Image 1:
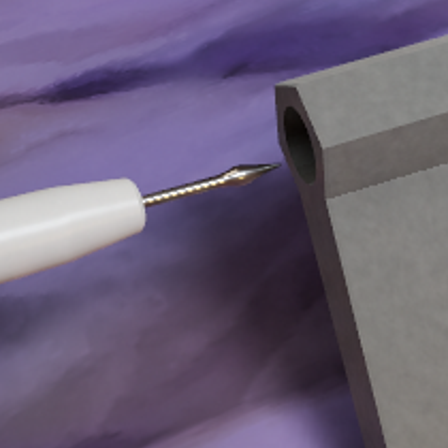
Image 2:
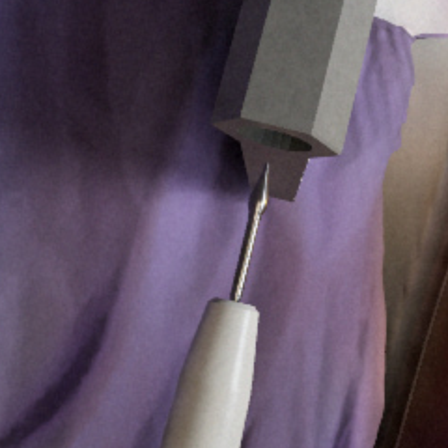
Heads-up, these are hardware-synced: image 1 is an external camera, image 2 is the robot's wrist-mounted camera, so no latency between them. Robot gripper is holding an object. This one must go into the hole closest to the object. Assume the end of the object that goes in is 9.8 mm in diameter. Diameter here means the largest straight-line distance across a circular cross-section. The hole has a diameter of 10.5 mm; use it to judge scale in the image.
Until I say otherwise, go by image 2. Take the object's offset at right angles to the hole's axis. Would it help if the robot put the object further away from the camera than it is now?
No

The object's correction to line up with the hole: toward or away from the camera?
Toward
